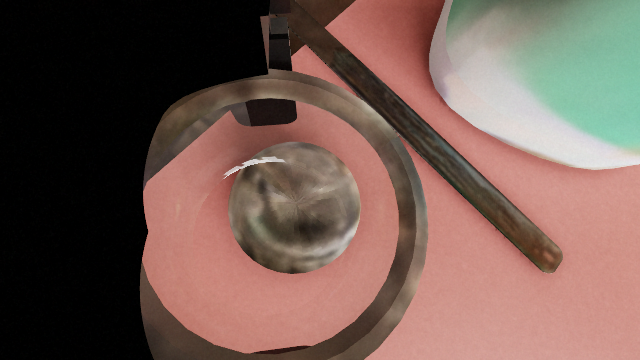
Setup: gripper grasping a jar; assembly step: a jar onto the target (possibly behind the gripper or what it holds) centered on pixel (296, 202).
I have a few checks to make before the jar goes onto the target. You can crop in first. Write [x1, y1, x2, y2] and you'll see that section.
[140, 70, 430, 360]
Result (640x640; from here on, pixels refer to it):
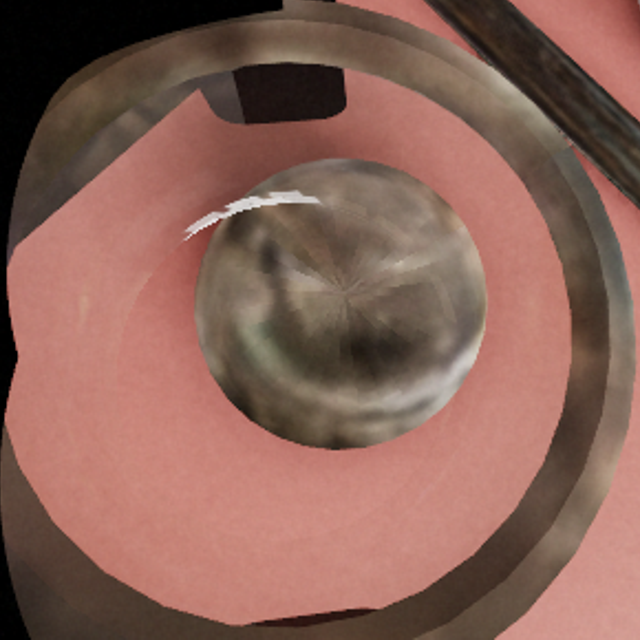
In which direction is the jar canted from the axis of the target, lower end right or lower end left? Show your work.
Lower end at (296, 354)
50 mm back along its center line: (315, 308)
If it were straight, that would be at (249, 360)
The difference has a component of 62.6 px right
At about 8.92 px/mm, that's 62.6 / 8.92 = 7.0 mm
Its upper end leans asin(7.0 / 50) = 8° that way, so its lower end points left
Answer: Left
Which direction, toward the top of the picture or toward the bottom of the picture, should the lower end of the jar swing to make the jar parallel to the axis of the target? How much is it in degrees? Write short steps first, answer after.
Lower end at (296, 354)
50 mm back along its center line: (315, 308)
If it were straight, that would be at (249, 360)
The difference has a component of 53.0 px toward the top of the picture
At about 8.94 px/mm, that's 53.0 / 8.94 = 5.9 mm
Its upper end leans asin(5.9 / 50) = 7° that way, so its lower end points toward the bottom of the picture
Answer: Up, 7°
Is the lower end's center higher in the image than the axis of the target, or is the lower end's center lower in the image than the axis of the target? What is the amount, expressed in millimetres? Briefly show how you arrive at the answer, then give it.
Lower end at (296, 354), target at (345, 291)
Gap along the axis ≈ 7.1 mm
Pushed straight on, it lands at (300, 354)
Its miss has a component of 62.6 px toward the bottom of the picture
Scale that way ≈ 4.48 px/mm
Offset = 62.6 / 4.48 = 14.0 mm
Answer: Lower, 14.0 mm
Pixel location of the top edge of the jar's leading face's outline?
(302, 197)
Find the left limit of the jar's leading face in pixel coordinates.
(108, 352)
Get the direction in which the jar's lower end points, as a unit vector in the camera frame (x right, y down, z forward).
[-0.23, 0.31, 0.92]
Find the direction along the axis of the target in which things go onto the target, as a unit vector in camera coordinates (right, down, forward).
[-0.09, 0.20, 0.97]
